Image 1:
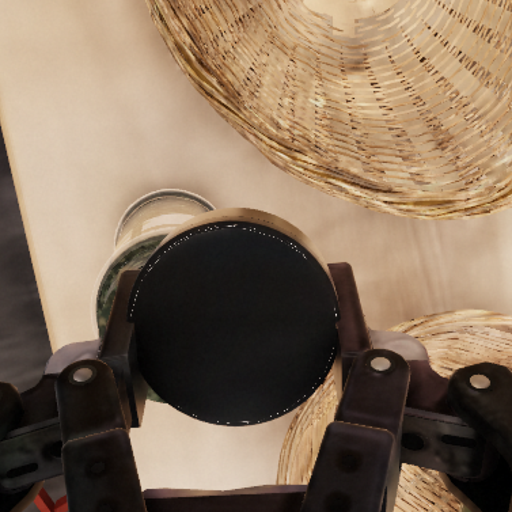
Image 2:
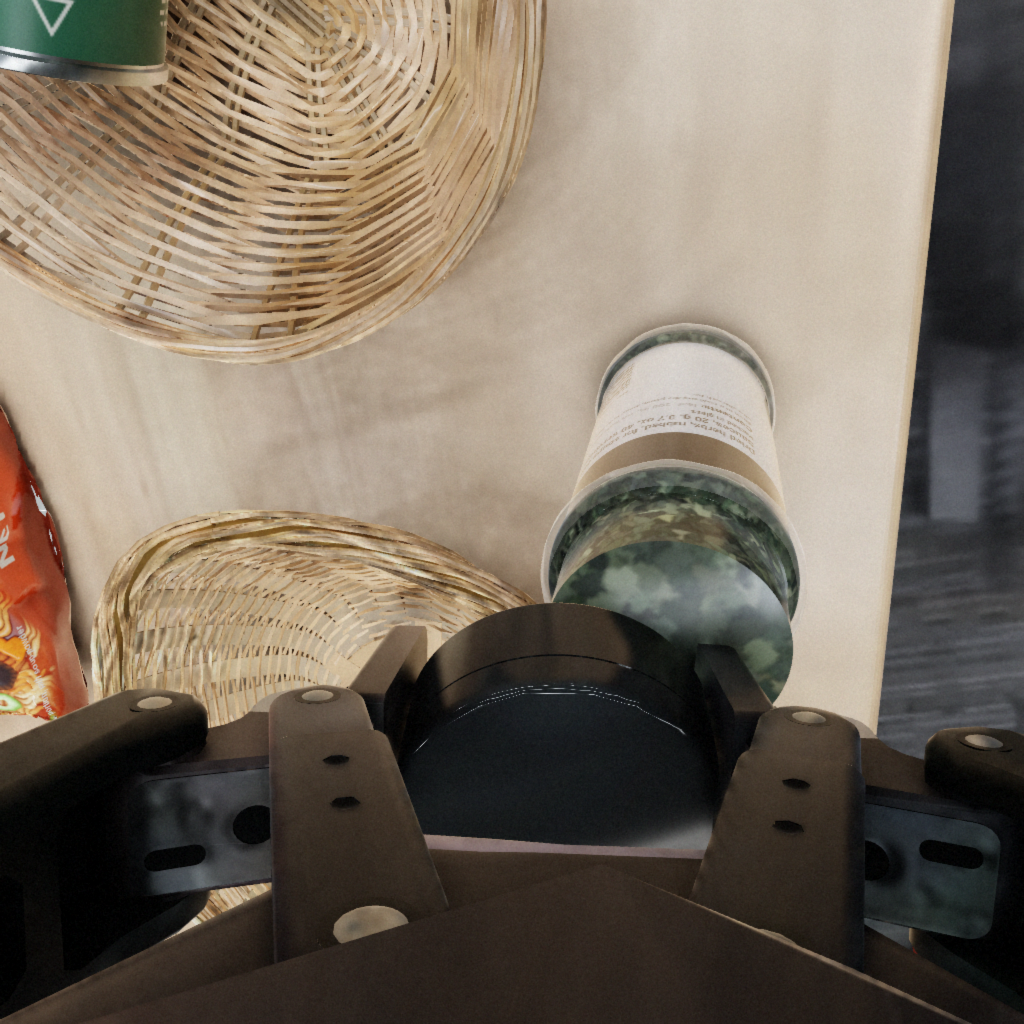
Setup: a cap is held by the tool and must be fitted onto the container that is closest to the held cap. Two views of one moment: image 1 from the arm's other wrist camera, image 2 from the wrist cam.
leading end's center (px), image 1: (237, 303)
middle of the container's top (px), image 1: (175, 332)
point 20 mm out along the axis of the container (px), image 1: (176, 359)
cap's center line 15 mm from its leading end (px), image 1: (233, 322)
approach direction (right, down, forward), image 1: [-0.11, -0.20, 0.97]
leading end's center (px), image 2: (557, 727)
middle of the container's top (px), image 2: (665, 648)
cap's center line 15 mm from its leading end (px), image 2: (557, 794)
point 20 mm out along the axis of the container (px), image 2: (659, 726)
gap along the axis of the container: 11 mm
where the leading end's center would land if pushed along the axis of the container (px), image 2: (567, 685)
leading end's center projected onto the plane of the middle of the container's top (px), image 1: (233, 291)

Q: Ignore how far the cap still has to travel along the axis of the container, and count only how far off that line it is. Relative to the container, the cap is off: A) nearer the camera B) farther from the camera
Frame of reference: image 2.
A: B

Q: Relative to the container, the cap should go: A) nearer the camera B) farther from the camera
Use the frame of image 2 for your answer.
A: A

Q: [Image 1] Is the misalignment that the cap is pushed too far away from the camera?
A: No

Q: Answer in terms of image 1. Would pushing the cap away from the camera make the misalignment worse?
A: No
